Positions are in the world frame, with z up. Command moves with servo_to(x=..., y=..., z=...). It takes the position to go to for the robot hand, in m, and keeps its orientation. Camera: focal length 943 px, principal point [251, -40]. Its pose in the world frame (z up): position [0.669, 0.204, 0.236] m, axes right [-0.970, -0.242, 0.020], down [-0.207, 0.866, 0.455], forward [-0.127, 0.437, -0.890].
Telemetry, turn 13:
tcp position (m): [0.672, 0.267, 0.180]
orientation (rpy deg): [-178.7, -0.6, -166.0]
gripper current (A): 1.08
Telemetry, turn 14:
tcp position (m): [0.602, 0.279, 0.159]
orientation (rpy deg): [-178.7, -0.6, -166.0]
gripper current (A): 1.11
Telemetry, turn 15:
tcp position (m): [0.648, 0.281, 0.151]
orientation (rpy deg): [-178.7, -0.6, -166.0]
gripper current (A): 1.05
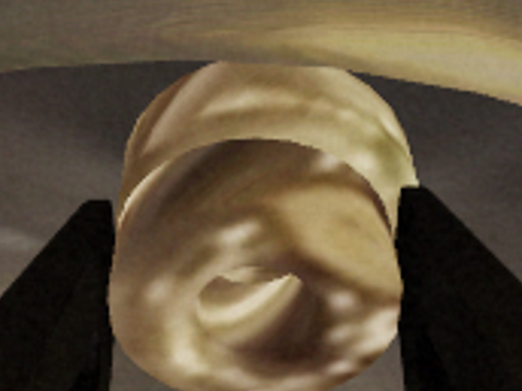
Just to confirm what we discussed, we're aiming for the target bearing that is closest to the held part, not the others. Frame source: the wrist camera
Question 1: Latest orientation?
[-178.7, -0.6, -166.0]
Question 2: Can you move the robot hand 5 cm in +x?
servo_to(x=0.698, y=0.281, z=0.151)
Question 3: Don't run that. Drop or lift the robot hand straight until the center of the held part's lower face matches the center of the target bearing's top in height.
servo_to(x=0.648, y=0.281, z=0.145)
